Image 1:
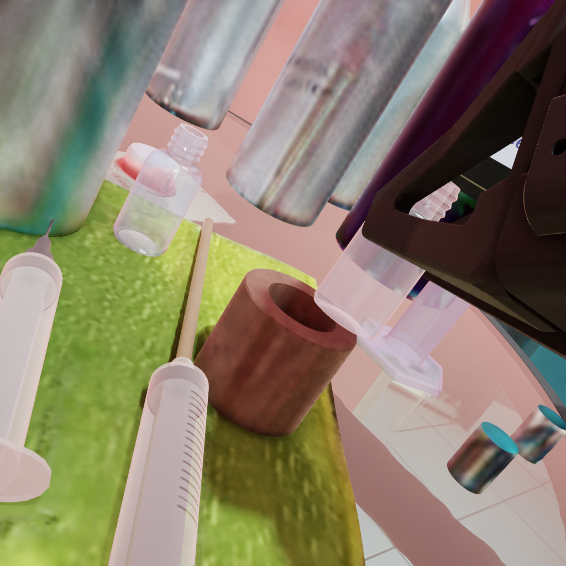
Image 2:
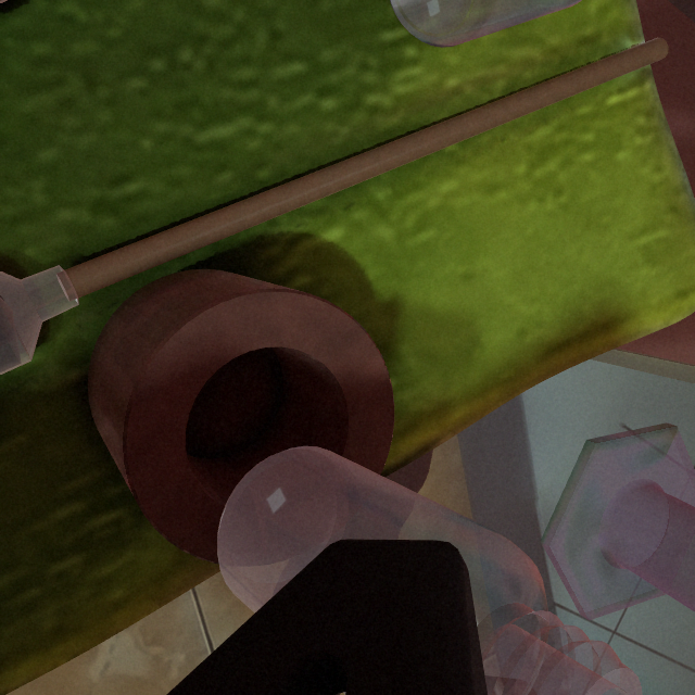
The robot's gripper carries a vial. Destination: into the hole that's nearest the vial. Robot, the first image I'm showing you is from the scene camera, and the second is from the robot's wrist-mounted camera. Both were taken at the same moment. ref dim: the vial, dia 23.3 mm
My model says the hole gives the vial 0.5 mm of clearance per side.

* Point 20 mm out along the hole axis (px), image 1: (336, 255)
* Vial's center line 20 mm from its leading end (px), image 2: (373, 581)
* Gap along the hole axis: 3.5 mm
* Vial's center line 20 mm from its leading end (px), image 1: (379, 266)
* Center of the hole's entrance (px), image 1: (302, 306)
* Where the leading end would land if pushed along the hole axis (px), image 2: (276, 513)
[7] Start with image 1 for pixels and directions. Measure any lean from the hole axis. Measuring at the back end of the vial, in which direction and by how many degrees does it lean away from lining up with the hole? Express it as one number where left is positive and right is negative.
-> -2°
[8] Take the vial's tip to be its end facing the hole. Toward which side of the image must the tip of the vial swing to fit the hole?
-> Right
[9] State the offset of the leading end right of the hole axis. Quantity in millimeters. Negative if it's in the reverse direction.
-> 12.2
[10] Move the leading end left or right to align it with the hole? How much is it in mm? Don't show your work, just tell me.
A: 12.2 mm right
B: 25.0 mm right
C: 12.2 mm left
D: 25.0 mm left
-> C
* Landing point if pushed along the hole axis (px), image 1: (335, 328)
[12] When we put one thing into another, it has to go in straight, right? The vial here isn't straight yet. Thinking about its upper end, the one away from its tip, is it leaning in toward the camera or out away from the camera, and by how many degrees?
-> Out away from the camera, 11 degrees.
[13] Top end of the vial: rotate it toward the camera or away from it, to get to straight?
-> Toward
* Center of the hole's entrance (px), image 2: (271, 432)
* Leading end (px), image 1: (341, 319)
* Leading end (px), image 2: (285, 522)
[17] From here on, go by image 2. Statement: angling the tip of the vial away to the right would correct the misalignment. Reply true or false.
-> true
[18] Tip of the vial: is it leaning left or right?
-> Left.
